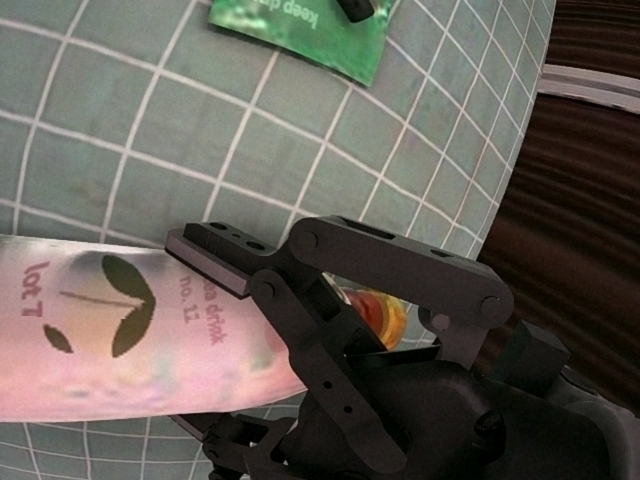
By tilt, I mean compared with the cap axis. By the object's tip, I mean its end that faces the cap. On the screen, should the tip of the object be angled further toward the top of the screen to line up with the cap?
No
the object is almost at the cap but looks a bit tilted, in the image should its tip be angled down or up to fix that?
its tip should be angled down.
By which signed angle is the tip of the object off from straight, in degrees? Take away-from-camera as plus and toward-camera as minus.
+5°
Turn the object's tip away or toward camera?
toward
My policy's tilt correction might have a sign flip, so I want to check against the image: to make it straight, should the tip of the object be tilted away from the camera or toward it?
The tip should be tilted toward the camera.
